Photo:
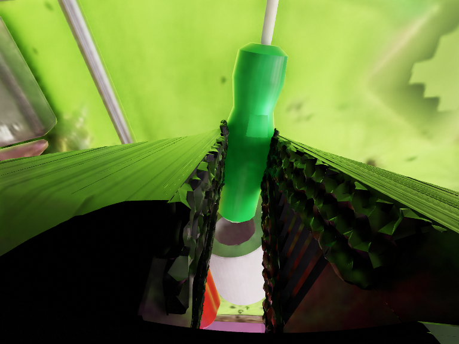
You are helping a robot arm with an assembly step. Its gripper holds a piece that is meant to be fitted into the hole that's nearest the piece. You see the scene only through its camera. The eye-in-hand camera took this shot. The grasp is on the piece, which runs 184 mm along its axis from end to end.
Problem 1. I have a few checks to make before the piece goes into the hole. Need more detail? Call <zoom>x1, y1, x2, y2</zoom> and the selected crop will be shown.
<zoom>90, 70, 310, 290</zoom>
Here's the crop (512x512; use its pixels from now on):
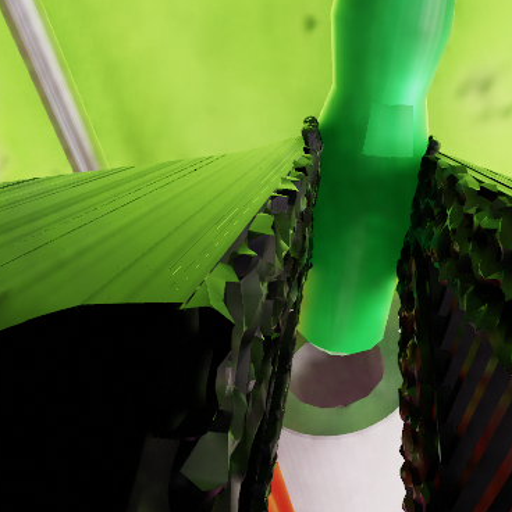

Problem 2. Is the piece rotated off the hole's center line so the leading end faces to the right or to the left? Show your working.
Leading end at (337, 335)
50 mm back along its center line: (378, 94)
If it were straight, that would be at (289, 94)
The difference has a component of 86.3 px to the right
At about 6.54 px/mm, that's 86.3 / 6.54 = 13.2 mm
Its tail end leans asin(13.2 / 50) = 15° that way, so its leading end points to the left
Final answer: Left

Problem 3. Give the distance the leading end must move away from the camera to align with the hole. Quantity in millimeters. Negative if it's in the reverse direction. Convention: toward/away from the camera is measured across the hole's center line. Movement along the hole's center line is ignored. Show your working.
Leading end at (337, 335), hole at (335, 367)
Gap along the axis ≈ 2.5 mm
Pushed straight in, it lands at (339, 344)
Its miss has a component of 21.4 px further from the camera
Scale that way ≈ 3.53 px/mm
Offset = 21.4 / 3.53 = 6.1 mm
Final answer: -6.1

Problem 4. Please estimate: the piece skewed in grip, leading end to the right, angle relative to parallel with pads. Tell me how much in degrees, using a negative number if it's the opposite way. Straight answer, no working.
0

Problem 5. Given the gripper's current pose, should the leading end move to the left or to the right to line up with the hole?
Left

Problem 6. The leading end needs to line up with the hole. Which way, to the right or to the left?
Left

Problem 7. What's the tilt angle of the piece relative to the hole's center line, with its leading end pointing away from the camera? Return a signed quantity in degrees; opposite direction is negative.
4

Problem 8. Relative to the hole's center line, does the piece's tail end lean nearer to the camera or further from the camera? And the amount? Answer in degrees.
4 degrees nearer

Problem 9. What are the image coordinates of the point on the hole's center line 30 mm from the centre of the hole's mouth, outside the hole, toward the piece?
(307, 238)

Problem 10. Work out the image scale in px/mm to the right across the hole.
5.1

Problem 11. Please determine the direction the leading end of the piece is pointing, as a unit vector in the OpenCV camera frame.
[-0.11, 0.83, 0.54]

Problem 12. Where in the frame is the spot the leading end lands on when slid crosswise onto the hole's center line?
(333, 358)
